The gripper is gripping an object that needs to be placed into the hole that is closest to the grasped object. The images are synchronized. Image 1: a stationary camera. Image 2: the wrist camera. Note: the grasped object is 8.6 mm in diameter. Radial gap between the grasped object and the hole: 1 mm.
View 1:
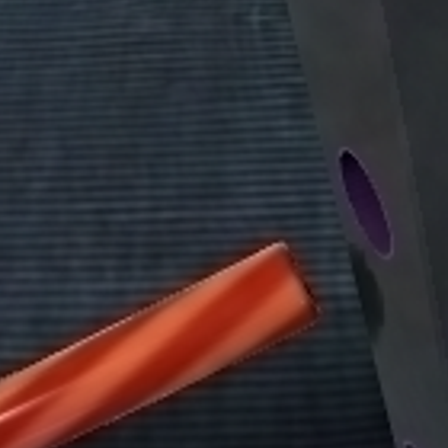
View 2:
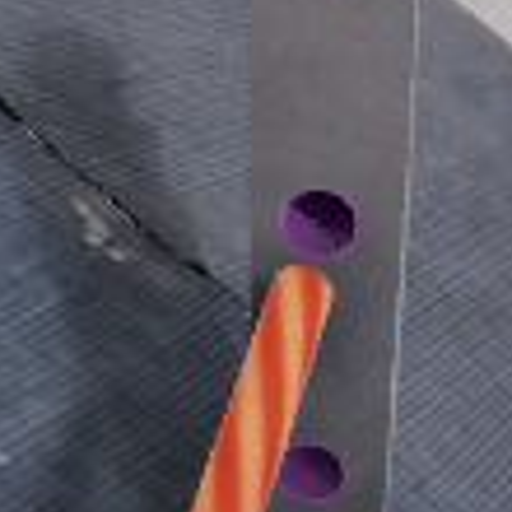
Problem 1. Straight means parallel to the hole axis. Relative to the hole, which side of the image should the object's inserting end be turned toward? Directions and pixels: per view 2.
Left
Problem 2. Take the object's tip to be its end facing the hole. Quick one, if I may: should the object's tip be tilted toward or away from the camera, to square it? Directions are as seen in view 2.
Away
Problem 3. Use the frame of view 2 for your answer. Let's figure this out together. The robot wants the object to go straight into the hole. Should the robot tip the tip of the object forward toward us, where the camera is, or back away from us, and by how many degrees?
Back away from us, 11.6 degrees.
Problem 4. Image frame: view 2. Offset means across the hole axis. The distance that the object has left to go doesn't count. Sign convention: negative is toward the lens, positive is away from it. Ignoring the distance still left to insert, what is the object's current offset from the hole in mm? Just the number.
6.7
